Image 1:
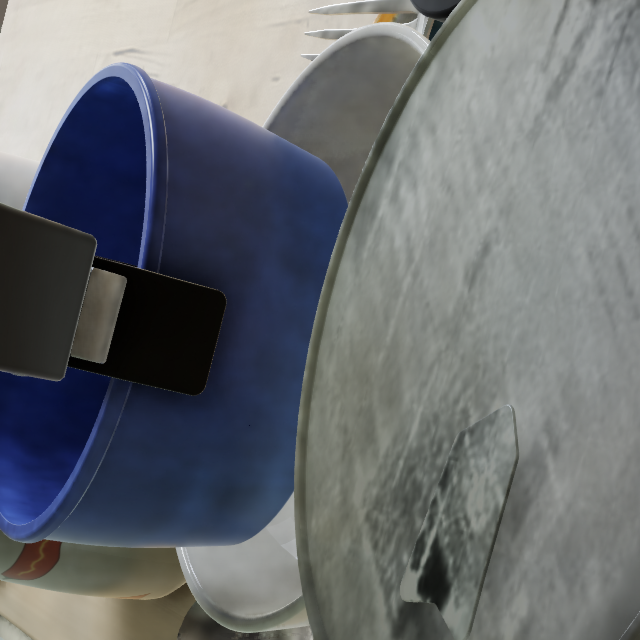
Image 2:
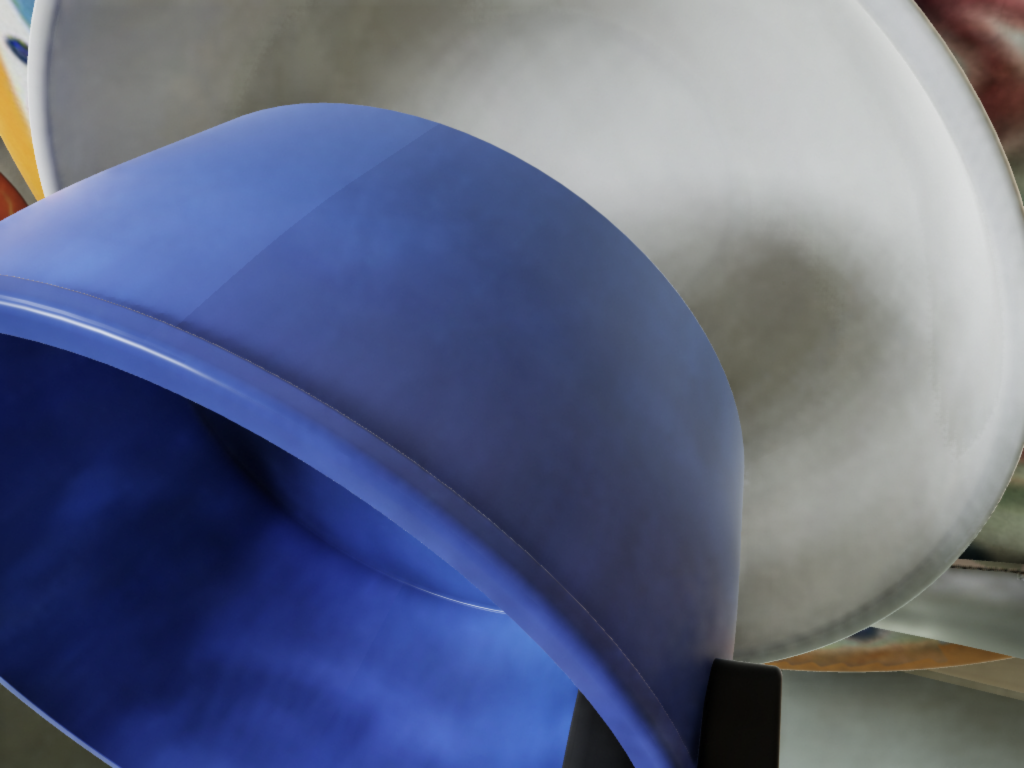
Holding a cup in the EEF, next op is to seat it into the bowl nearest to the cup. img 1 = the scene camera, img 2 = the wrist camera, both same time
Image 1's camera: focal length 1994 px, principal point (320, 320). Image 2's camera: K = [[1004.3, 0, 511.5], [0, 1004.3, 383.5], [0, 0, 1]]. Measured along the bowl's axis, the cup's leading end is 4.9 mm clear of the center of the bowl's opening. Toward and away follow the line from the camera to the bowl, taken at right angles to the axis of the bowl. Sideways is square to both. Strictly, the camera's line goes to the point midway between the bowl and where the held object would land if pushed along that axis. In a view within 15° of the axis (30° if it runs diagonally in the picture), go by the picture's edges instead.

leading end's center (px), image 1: (263, 349)
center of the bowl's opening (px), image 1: (300, 320)
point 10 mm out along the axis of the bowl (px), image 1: (261, 310)
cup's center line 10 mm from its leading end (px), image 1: (224, 340)
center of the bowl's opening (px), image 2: (466, 339)
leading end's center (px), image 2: (424, 399)
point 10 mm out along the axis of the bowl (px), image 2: (435, 384)
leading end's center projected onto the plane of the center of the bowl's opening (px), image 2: (439, 378)
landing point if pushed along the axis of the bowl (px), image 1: (281, 353)

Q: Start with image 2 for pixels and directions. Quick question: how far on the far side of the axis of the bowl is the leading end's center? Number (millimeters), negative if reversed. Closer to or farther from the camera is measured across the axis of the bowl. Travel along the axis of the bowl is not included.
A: 10

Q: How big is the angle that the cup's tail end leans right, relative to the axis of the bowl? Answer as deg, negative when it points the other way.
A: 0.6

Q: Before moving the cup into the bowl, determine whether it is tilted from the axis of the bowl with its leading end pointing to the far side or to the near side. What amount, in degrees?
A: near side, 0.8°

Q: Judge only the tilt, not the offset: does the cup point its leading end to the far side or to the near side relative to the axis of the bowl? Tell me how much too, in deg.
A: near side, 0.8°
